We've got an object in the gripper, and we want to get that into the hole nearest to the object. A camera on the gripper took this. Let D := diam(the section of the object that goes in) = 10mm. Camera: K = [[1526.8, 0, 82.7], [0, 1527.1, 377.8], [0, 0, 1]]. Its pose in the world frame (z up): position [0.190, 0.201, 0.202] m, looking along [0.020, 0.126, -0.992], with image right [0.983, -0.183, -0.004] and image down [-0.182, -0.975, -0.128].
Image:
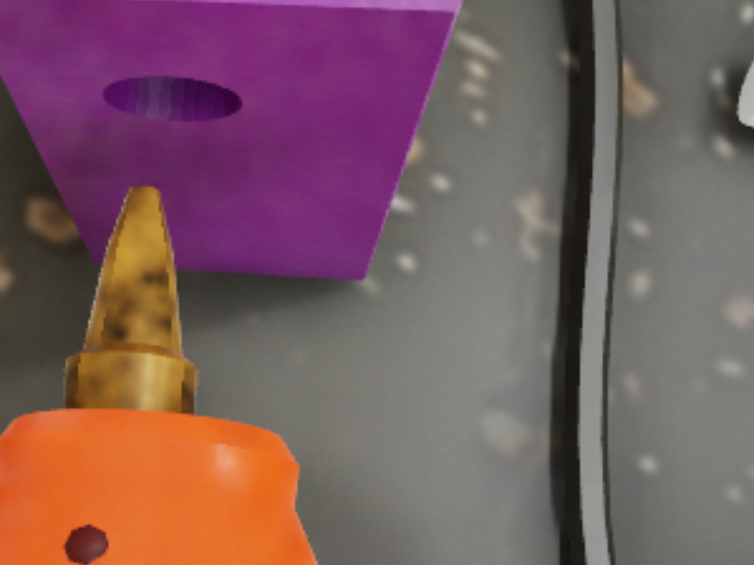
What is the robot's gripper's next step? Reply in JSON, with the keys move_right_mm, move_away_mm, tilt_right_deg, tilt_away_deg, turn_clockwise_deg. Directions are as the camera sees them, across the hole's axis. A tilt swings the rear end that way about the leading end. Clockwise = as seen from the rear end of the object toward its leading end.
{"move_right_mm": 1.6, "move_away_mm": 3.8, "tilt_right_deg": -1, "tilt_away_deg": 5, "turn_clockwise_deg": 0}

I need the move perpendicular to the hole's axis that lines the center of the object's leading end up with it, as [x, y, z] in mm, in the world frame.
[1.6, -0.4, -3.7]

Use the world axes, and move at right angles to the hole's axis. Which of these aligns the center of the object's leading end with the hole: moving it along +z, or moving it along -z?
-z

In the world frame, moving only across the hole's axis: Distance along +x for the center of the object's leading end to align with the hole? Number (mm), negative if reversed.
+1.6

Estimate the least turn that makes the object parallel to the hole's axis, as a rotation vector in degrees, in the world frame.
[5, -1, -1]

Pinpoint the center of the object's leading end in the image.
(144, 191)

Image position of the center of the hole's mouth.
(171, 99)

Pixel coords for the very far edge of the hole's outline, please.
(169, 120)

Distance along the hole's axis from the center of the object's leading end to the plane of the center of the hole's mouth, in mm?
8.7 mm

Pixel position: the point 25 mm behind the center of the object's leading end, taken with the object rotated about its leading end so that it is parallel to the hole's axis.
(117, 514)

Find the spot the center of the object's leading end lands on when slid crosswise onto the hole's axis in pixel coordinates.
(163, 204)

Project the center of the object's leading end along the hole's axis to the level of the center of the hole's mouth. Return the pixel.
(153, 83)

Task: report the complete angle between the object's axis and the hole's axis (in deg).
5°
